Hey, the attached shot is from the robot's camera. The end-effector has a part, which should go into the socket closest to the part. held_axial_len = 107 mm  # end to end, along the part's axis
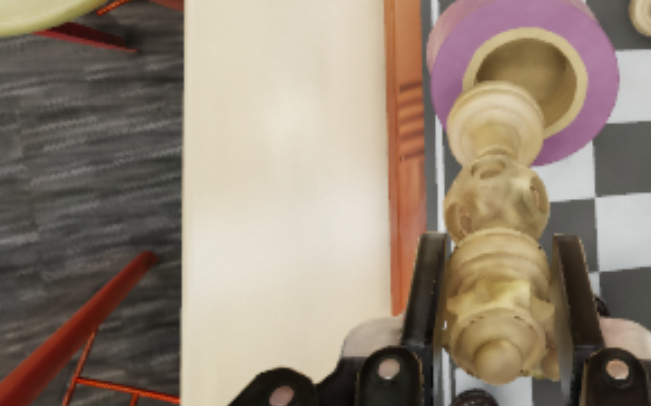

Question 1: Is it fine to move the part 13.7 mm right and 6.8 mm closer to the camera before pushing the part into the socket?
Yes. It's already straight, so go ahead.
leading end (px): (496, 124)
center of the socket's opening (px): (526, 87)
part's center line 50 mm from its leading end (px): (500, 204)
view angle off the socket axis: 26°
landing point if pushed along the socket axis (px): (494, 107)
